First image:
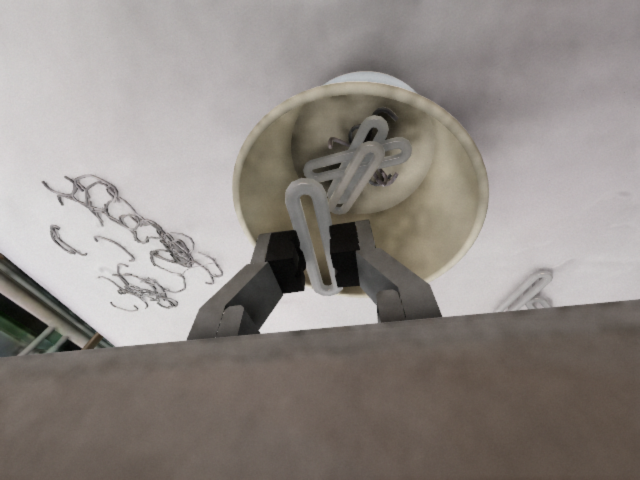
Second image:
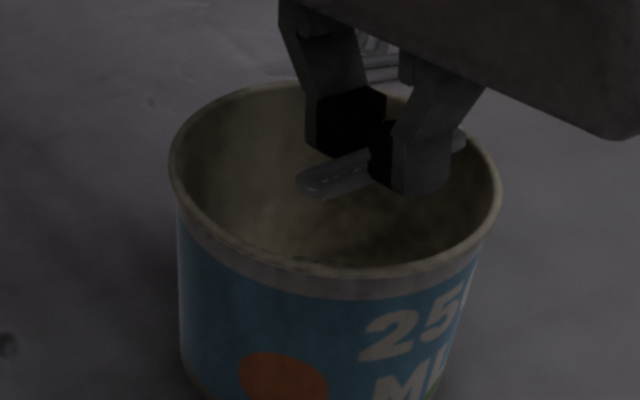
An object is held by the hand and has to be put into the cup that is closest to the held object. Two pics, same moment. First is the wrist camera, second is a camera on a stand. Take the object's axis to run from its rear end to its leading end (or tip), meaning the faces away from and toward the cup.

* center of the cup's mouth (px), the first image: (349, 223)
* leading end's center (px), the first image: (318, 244)
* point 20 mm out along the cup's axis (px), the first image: (344, 259)
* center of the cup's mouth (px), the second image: (336, 167)
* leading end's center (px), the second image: (382, 166)
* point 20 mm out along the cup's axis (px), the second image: (344, 108)
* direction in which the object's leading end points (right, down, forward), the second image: [-0.02, 0.89, 0.46]
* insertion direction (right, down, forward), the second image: [-0.11, 0.81, 0.58]
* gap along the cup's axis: 5.9 mm
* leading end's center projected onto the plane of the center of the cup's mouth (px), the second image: (380, 183)
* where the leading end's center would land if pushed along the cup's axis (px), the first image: (320, 235)
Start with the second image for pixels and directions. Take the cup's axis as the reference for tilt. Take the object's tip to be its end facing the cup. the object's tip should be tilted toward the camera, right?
no
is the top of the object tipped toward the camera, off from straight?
no
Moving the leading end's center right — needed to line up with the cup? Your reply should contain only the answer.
no
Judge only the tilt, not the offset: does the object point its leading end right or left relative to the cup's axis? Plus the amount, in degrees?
right, 6°
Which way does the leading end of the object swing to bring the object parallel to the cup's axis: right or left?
left
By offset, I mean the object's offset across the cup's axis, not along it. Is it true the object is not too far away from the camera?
Yes
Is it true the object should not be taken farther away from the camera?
No
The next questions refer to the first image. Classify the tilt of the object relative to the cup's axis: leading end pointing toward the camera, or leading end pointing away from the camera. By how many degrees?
away, 1°
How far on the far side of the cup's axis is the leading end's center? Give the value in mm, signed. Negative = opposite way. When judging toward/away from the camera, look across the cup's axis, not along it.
9.0
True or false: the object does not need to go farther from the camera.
True
